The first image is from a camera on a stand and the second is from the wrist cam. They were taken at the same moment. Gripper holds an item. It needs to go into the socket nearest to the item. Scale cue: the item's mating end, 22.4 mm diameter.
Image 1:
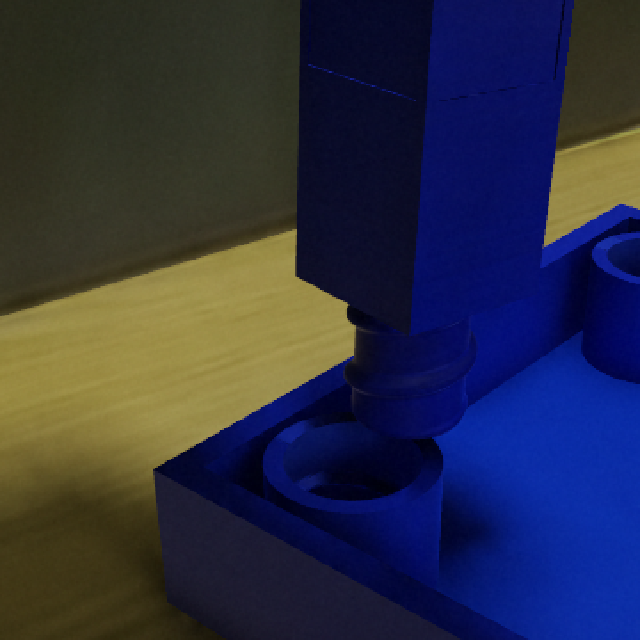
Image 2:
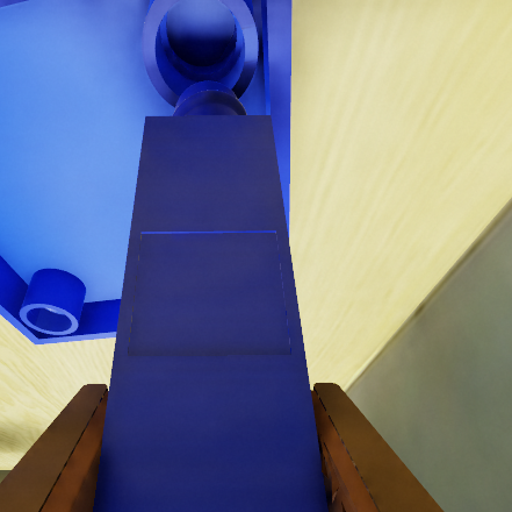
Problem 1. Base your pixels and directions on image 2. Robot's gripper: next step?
Swing the item's back end 4 degrees nearer to the camera, pivoting on its leading end. Shift the item 3 mm to the left and 14 mm nearer to the camera. Then slide it straight in.
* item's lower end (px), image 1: (407, 412)
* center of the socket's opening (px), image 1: (353, 459)
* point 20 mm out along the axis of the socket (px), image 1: (353, 359)
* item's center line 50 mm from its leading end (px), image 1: (427, 141)
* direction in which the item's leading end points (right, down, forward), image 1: [-0.04, 0.88, 0.48]
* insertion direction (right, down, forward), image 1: [0.00, 0.85, 0.52]
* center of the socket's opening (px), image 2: (200, 55)
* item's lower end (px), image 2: (208, 116)
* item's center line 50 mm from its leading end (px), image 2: (208, 241)
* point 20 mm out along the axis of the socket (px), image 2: (198, 91)
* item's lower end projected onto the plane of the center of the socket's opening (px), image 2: (208, 111)
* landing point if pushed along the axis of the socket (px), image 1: (407, 426)
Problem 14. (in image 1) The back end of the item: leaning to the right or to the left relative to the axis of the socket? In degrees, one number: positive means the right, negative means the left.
+2
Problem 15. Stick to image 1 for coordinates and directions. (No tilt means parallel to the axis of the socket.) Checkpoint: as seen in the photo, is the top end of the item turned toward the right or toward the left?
right
